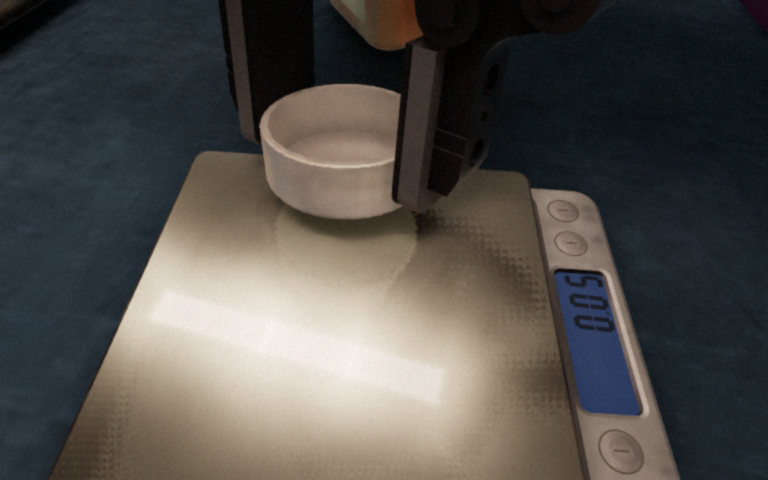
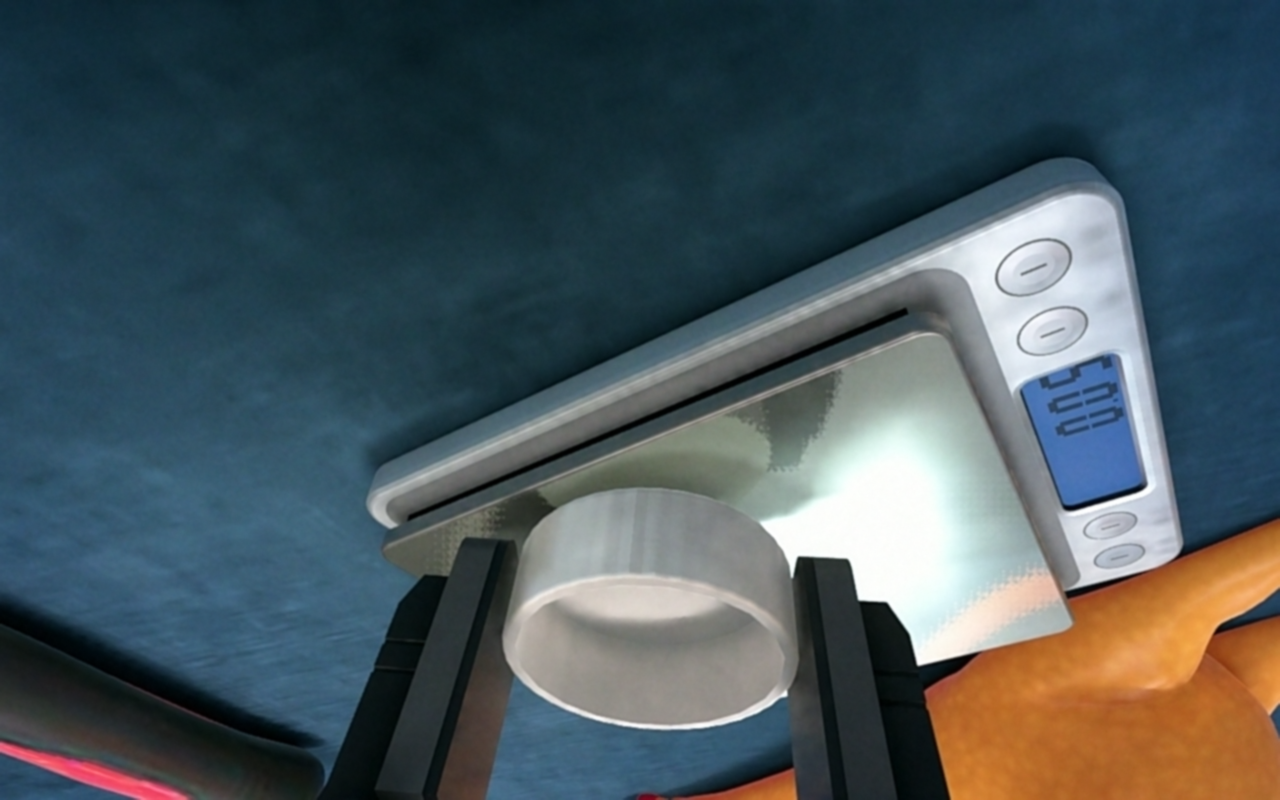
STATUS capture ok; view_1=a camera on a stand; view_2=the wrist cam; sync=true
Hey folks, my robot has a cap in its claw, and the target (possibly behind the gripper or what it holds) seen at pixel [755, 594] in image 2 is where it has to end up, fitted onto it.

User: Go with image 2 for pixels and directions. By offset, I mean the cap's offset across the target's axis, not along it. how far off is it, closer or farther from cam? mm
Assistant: closer, 27.6 mm

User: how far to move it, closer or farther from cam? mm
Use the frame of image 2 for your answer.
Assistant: farther, 27.6 mm

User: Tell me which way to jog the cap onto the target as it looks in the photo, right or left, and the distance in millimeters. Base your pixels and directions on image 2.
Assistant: Right, 16.4 millimeters

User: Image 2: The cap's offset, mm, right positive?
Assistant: -16.4 mm

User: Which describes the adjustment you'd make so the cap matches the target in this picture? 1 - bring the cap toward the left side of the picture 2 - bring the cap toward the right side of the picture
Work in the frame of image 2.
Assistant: 2

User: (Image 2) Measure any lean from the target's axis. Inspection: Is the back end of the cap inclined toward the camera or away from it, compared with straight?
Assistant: The back end is inclined 6° toward the camera.

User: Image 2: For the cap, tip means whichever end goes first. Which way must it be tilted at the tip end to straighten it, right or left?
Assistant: left

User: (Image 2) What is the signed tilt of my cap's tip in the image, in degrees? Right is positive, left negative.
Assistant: 4°
